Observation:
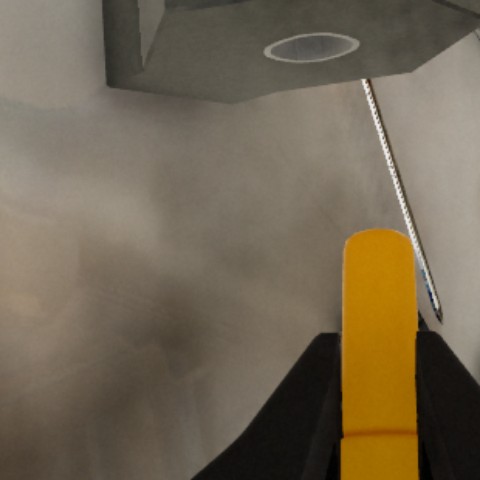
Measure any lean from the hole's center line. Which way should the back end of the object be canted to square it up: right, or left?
It should be canted right.
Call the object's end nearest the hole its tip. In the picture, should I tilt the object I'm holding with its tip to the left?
Yes
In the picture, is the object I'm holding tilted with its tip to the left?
No
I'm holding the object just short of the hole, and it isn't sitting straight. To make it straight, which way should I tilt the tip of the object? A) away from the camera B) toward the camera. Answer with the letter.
B
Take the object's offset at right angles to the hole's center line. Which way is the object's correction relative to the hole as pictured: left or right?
Left
